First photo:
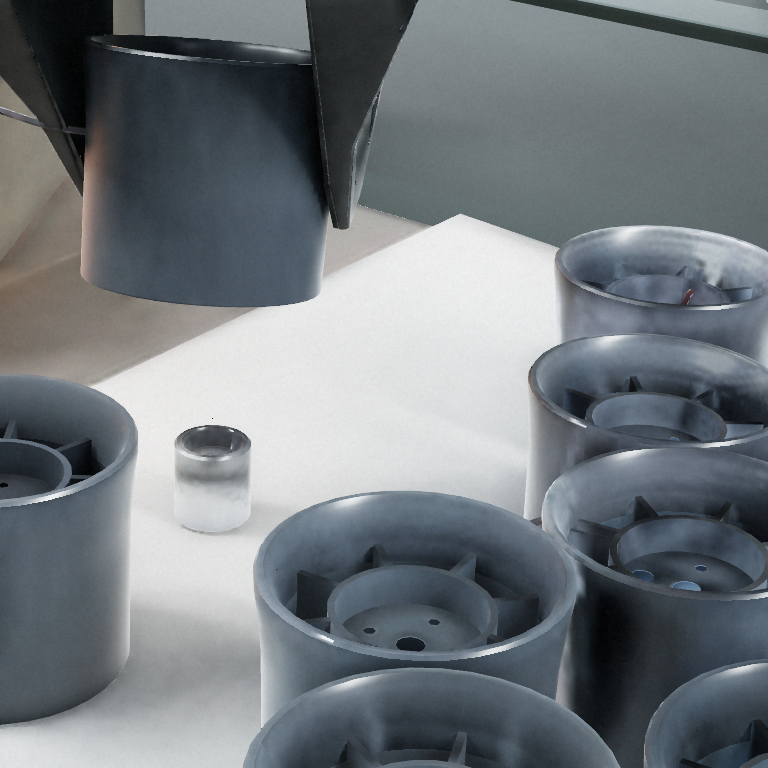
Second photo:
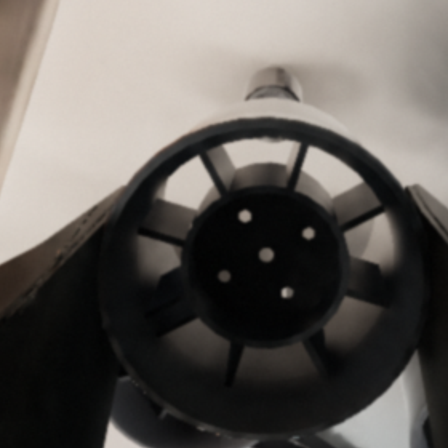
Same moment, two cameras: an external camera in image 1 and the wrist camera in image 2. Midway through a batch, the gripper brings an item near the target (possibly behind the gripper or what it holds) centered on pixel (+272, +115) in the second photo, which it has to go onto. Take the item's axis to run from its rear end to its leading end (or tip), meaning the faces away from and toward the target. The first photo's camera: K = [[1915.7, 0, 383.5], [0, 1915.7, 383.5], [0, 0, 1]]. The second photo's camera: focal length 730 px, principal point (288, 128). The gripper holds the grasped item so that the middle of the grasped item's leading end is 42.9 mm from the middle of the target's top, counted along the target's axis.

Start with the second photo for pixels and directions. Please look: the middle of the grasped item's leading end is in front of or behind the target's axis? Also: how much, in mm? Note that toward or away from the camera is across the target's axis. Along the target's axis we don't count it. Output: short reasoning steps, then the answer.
The second photo: leading end at (269, 208), target at (272, 115)
The first photo: leading end at (201, 281), target at (213, 441)
Let g be the gap along the axis, d the offset away from the second photo's camera, and s the offset to the right in the second photo
s ≈ 0.1 mm
In the second photo it looks 21.9 mm out along the axis: 0.33 g + 0.94 d = 21.9
In the first photo it looks 34.7 mm out along the axis: 0.89 g - 0.43 d - 0.16 s = 34.7
Solving: g = 43.0 mm, d = 8.2 mm
Answer: 8.2 mm behind
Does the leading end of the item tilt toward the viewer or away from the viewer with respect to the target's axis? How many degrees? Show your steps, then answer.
If it were straight, the item would be seen about 27° from end-on
It's seen about 15° from end-on
Its rear end leans 27 - 15 = 12° toward the viewer, so its leading end points away from the viewer
Answer: 12° away
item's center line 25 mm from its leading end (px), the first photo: (209, 167)
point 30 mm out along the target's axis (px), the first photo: (213, 322)
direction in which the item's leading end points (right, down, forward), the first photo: [-0.09, 0.97, 0.24]
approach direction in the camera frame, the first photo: [-0.04, 0.90, 0.43]
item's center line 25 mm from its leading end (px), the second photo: (267, 240)
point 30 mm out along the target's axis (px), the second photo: (270, 155)
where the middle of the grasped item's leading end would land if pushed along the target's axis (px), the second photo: (271, 141)
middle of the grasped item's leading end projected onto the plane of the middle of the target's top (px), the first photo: (200, 456)
